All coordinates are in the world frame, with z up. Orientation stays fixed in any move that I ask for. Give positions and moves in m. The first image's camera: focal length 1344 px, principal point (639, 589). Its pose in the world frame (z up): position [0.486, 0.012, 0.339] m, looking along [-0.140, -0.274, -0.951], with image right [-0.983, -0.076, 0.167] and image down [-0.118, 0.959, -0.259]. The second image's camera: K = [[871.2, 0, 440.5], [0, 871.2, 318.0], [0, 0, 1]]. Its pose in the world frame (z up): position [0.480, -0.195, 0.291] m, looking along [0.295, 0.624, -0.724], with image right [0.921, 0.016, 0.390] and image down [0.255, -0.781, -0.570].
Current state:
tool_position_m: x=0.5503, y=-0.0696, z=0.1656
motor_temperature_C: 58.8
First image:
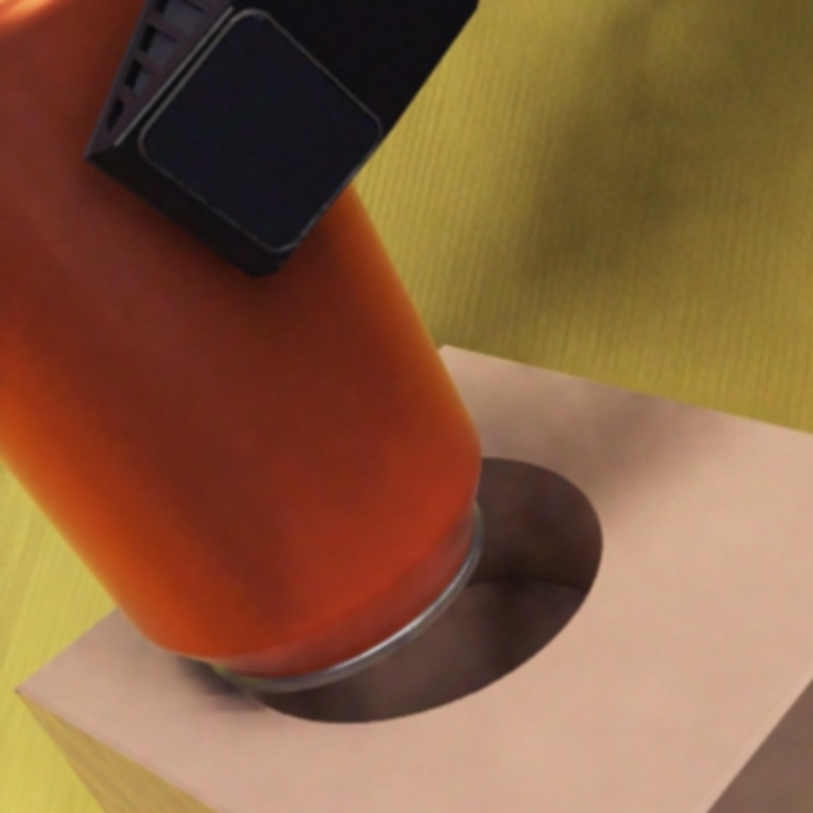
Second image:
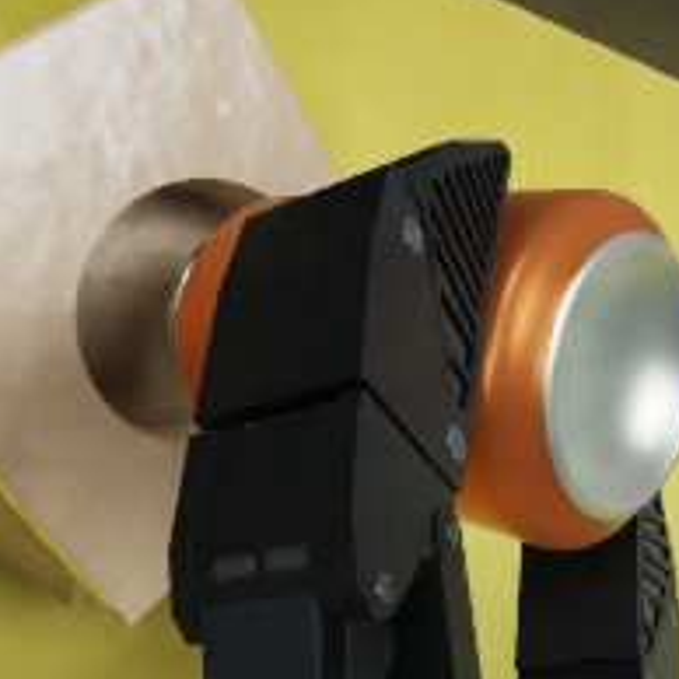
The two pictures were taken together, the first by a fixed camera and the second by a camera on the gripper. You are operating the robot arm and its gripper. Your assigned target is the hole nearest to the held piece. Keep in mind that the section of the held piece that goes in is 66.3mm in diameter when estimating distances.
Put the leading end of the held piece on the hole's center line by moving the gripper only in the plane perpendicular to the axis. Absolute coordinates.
x=0.5397, y=-0.0728, z=0.1687
